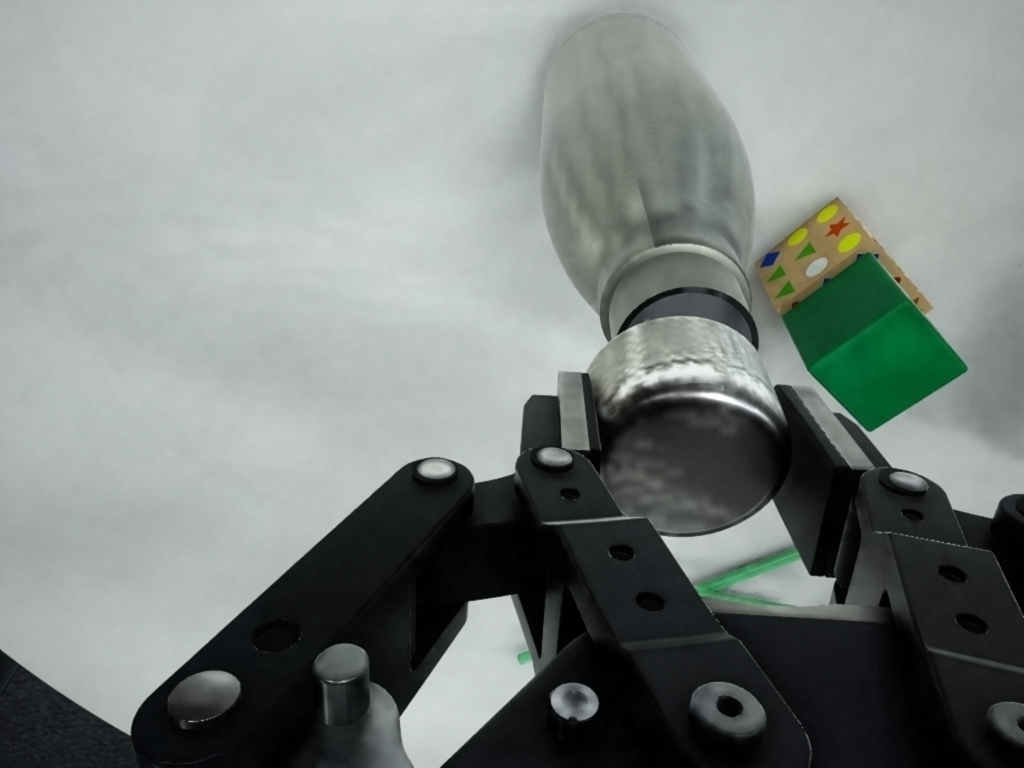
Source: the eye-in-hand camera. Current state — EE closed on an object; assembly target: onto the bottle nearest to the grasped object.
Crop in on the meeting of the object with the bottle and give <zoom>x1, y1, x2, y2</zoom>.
<zoom>520, 240, 830, 550</zoom>
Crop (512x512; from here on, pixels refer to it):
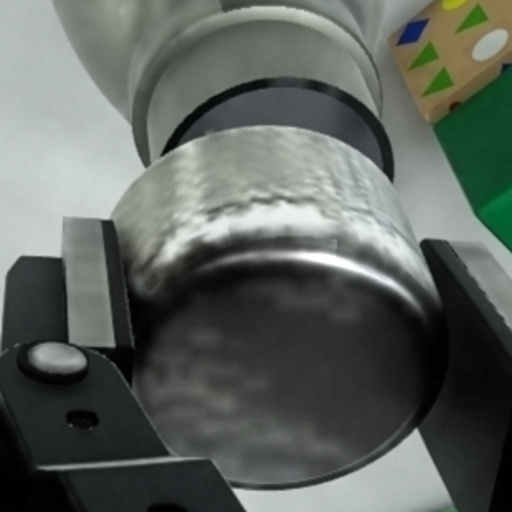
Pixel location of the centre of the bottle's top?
(273, 183)
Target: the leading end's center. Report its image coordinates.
(250, 250)
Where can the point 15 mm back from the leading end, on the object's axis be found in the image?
(266, 322)
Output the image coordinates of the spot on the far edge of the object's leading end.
(279, 361)
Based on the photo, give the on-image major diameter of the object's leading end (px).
306 px
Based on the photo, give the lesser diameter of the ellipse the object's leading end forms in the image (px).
242 px
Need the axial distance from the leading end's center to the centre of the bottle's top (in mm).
10.8 mm
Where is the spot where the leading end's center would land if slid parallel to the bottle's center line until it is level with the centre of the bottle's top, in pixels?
(240, 206)
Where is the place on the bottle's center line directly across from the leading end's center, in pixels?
(285, 227)
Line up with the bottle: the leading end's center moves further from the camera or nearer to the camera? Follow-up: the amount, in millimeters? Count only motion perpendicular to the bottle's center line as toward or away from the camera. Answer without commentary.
nearer, 2.3 mm
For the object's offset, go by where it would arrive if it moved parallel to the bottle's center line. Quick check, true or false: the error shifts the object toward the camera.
False
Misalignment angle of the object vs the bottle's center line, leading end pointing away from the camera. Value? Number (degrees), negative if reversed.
-1
